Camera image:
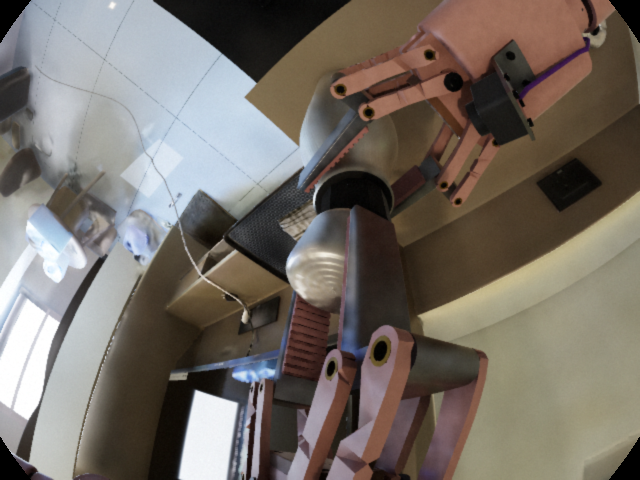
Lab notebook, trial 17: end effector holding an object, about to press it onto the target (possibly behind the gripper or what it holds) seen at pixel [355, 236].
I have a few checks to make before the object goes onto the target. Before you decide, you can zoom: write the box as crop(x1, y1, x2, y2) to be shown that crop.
crop(290, 180, 440, 330)
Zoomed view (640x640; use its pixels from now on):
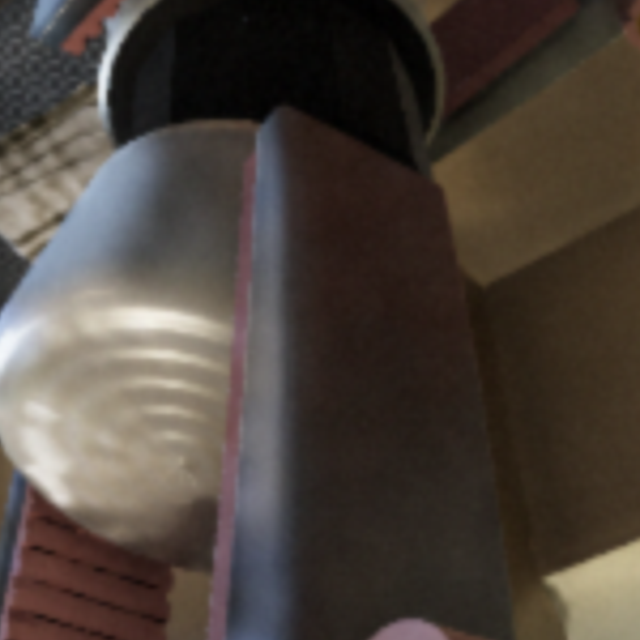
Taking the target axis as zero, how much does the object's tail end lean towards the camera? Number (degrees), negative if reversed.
+5
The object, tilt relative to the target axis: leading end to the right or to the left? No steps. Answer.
right
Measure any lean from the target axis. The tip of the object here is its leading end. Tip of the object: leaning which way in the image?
Right
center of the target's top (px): (281, 239)
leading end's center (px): (252, 273)
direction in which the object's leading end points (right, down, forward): [0.31, -0.64, 0.70]
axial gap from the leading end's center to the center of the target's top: 6.0 mm
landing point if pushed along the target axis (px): (251, 238)
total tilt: 15 degrees
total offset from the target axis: 3.8 mm
